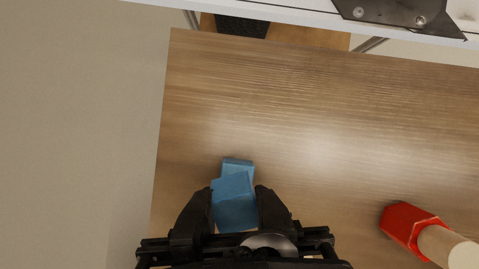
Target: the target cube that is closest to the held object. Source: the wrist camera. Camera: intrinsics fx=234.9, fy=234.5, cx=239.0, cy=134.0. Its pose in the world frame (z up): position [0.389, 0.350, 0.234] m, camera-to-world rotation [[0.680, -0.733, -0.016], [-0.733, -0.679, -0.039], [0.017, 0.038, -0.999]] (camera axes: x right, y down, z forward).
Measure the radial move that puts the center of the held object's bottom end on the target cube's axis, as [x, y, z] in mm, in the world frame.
[0.9, -1.3, 0.0]
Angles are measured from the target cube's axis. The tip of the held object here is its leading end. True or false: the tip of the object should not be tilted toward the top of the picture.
True
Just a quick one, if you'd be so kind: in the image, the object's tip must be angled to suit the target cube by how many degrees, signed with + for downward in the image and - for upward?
+19°
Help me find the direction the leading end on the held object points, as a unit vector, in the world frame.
[0.23, 0.24, -0.94]
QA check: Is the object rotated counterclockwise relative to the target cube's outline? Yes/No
Yes
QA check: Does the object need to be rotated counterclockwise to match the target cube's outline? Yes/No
No
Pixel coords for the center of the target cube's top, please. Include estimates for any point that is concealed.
(236, 180)
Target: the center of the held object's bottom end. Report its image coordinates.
(234, 189)
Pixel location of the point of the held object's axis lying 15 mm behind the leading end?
(234, 202)
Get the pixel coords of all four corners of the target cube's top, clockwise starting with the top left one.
(221, 161), (255, 165), (251, 199), (217, 195)
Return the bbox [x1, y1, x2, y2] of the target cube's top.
[217, 161, 255, 199]
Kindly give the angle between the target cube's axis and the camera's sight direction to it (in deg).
13
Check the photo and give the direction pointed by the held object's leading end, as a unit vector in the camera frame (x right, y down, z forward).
[-0.03, -0.37, 0.93]
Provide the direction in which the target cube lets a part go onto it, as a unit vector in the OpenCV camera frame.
[-0.02, -0.04, 1.00]
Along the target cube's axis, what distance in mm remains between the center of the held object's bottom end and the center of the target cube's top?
Hard to tell from nearly end-on: probably 21 to 43 mm. A side view would settle it.
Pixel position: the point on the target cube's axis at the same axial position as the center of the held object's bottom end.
(236, 190)
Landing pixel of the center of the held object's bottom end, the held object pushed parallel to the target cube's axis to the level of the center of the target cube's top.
(234, 180)
